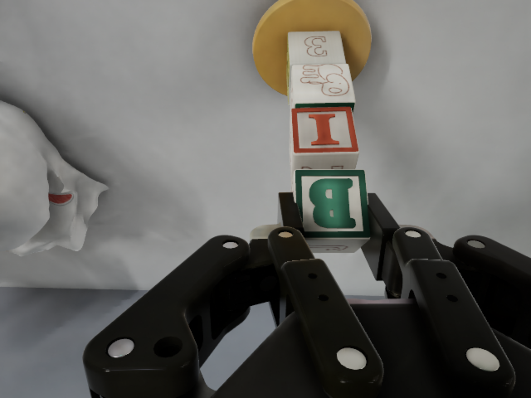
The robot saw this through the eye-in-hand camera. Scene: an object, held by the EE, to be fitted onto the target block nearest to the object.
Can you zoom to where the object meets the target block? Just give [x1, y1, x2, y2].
[200, 90, 400, 290]
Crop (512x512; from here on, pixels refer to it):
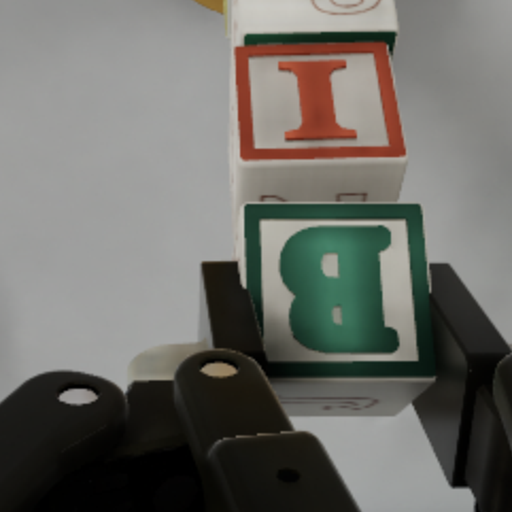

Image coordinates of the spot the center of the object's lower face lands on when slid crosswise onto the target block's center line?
[320, 250]

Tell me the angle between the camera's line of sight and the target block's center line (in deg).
53

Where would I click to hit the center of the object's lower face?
[319, 233]

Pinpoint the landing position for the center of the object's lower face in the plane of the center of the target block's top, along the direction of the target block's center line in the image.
[315, 197]

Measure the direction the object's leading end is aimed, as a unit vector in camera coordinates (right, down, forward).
[0.00, -0.95, 0.32]

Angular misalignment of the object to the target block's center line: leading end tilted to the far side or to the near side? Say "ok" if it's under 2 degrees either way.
Near side

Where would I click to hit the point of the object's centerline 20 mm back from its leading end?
[325, 342]

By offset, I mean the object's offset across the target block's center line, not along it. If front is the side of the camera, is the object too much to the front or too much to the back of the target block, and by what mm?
Too much to the front, 5 mm.

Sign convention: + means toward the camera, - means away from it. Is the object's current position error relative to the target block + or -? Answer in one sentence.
The error is +.

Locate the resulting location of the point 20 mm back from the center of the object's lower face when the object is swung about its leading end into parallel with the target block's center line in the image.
[330, 329]

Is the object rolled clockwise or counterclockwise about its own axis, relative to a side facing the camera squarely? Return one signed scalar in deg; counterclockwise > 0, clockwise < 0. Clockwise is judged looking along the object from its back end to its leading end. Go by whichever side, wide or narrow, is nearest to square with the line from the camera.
-9

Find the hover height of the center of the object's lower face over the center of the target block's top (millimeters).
8

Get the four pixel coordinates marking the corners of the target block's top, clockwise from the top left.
[236, 162], [411, 158], [385, 260], [233, 263]

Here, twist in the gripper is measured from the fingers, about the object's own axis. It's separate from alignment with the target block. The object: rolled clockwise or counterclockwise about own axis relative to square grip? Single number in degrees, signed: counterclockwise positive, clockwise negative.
+1

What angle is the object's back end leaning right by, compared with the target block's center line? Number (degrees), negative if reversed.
-3

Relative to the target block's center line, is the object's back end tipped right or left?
Left

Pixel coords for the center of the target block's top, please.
[316, 214]

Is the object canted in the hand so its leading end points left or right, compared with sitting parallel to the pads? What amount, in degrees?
0 degrees
